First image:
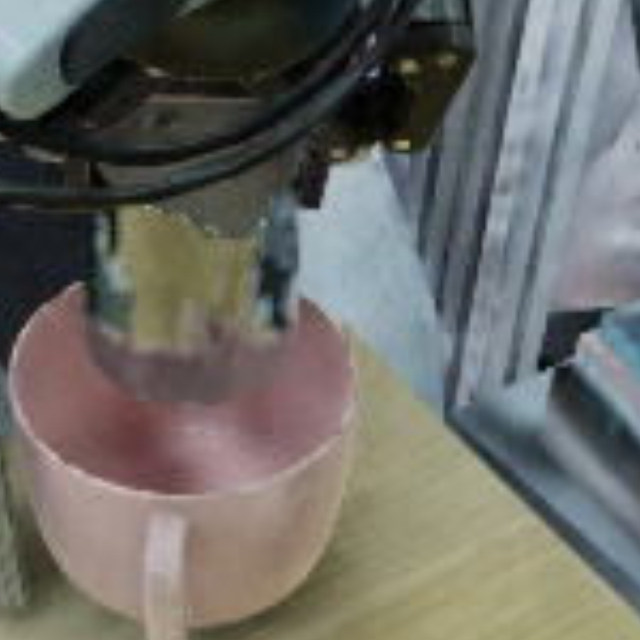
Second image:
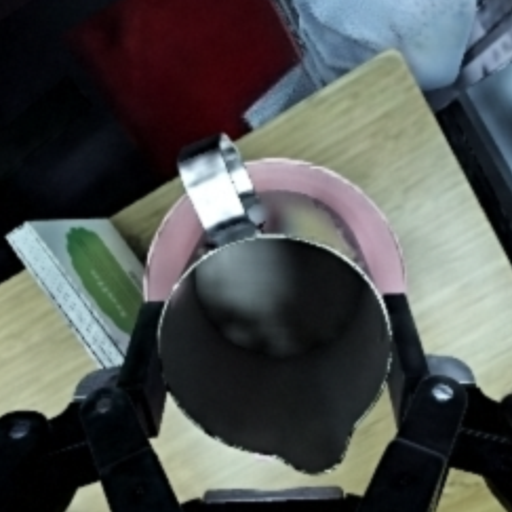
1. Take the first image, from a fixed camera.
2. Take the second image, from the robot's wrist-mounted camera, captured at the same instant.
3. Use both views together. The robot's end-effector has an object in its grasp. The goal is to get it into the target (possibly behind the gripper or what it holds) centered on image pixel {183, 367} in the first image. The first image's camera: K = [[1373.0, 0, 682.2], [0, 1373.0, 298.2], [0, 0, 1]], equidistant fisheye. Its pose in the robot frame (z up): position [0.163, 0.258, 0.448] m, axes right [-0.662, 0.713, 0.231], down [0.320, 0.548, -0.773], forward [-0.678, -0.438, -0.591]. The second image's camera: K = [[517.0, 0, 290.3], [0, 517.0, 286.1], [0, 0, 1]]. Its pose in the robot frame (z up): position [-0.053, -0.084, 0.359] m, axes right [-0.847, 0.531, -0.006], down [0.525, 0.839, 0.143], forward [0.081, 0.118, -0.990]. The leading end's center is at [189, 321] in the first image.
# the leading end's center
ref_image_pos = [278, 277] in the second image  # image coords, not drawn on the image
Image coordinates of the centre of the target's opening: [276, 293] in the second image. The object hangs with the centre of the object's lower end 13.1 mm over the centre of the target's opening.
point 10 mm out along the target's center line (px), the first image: [183, 345]
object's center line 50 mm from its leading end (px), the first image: [192, 218]
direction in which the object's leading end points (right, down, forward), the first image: [-0.28, 0.68, 0.68]
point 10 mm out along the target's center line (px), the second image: [275, 297]
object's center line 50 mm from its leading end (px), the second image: [276, 314]
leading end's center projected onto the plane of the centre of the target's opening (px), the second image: [279, 274]
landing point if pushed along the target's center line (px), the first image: [188, 349]
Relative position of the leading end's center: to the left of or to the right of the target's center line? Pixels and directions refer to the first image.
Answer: right
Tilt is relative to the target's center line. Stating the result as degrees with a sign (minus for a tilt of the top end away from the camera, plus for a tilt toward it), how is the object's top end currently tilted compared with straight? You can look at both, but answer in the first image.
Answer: +8°
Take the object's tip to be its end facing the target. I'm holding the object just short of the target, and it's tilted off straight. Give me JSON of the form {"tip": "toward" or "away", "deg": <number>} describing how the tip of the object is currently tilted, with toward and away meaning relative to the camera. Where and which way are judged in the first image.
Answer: {"tip": "away", "deg": 8}
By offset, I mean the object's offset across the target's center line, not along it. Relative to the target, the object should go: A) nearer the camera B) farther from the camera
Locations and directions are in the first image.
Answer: A
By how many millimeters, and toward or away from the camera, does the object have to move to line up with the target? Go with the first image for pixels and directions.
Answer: 9 mm toward the camera.
